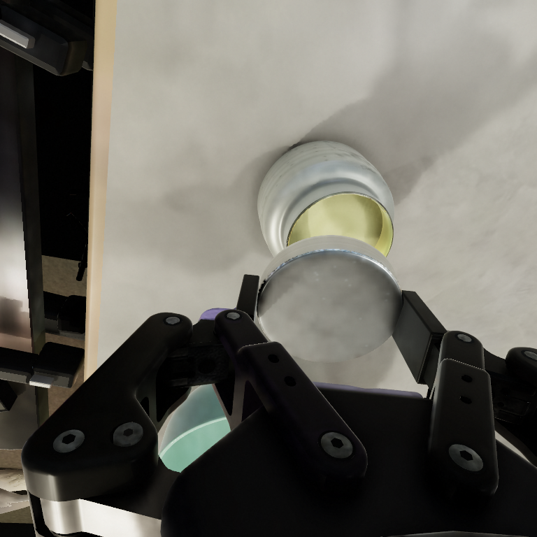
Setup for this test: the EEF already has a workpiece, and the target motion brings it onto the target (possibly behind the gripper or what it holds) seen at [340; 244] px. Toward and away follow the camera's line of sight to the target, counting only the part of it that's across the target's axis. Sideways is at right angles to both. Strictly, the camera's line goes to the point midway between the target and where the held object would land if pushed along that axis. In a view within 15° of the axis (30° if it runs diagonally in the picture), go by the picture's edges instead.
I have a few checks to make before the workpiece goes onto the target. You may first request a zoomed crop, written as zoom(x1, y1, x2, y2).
zoom(170, 80, 480, 390)
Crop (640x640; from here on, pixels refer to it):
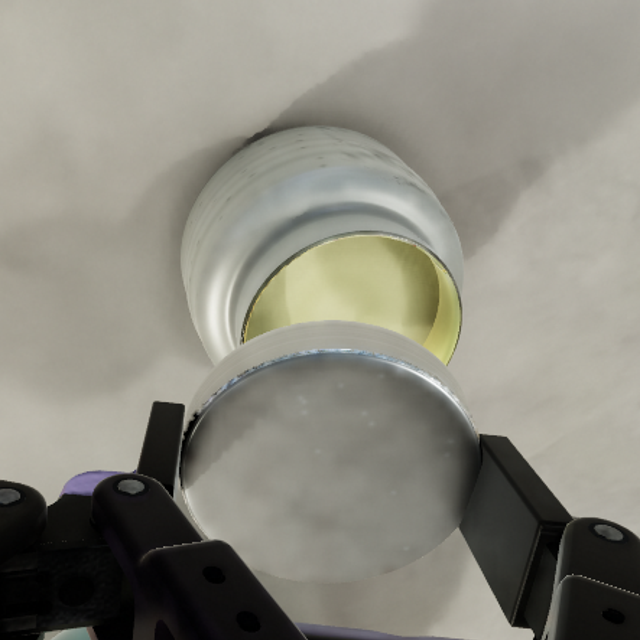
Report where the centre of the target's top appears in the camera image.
(352, 338)
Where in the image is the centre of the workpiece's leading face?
(324, 444)
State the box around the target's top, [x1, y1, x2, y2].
[241, 231, 462, 430]
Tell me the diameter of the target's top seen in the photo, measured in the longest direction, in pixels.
231
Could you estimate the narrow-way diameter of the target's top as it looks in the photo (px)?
187
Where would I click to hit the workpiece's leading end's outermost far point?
(371, 540)
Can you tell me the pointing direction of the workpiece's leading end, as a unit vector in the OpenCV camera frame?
[0.07, -0.55, 0.83]
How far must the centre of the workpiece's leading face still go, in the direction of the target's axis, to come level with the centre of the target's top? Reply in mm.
35.4 mm
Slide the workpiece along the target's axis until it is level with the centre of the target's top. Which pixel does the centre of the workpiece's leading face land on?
(293, 364)
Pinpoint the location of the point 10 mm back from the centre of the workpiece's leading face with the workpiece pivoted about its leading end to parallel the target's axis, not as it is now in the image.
(335, 472)
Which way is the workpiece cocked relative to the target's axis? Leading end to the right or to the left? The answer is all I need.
right
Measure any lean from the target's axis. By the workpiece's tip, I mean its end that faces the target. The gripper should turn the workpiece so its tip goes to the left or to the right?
So the tip goes to the left.
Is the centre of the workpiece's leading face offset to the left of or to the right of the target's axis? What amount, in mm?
16.7 mm left
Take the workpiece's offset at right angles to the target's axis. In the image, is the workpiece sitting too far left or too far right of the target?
Left
